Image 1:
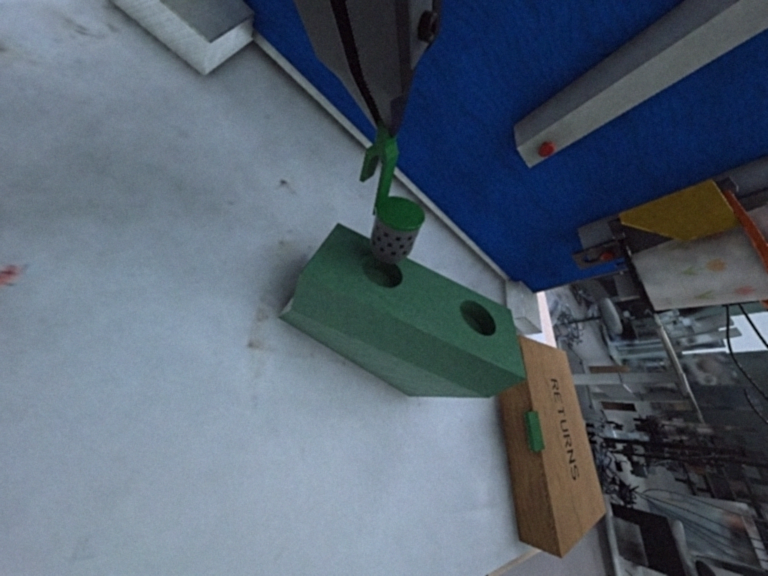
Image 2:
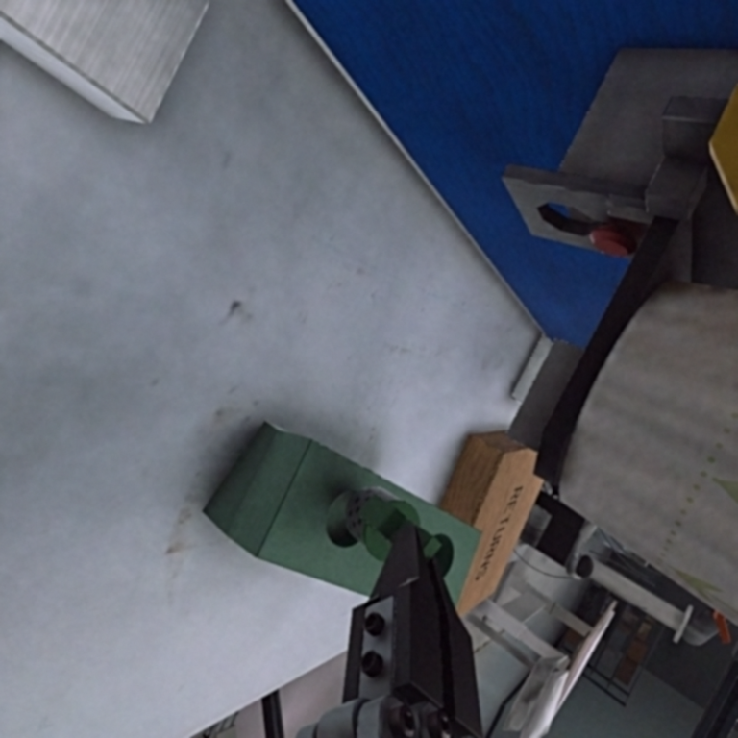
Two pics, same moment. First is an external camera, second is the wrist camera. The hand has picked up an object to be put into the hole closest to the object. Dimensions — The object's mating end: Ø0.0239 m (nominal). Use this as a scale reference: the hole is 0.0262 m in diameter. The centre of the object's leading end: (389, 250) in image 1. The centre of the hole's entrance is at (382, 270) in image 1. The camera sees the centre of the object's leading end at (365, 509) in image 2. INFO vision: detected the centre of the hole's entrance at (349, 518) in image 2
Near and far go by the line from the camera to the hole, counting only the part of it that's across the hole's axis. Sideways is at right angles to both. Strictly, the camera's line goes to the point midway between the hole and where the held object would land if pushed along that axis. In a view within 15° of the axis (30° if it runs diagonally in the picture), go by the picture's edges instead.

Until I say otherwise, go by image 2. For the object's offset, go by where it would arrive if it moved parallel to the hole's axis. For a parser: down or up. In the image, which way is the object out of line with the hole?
up
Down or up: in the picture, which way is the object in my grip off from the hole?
up
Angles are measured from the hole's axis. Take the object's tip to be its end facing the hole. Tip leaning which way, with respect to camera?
Away from the camera.
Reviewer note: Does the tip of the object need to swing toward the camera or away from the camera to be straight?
The tip needs to swing 11° toward the camera.
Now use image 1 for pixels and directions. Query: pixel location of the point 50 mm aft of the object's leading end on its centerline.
(414, 166)
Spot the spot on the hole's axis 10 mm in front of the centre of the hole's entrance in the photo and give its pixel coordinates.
(389, 258)
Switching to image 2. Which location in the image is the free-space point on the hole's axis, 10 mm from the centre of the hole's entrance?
(362, 524)
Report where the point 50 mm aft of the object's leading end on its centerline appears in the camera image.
(422, 553)
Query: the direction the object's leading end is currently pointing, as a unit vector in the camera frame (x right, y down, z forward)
[-0.41, -0.06, 0.91]
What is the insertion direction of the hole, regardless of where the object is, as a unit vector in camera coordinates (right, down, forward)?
[-0.61, -0.03, 0.79]
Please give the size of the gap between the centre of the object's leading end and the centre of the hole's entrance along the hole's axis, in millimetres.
10 mm
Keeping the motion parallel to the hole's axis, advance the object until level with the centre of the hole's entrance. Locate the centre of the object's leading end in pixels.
(353, 504)
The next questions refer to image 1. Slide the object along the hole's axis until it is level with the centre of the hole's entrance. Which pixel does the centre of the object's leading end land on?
(382, 262)
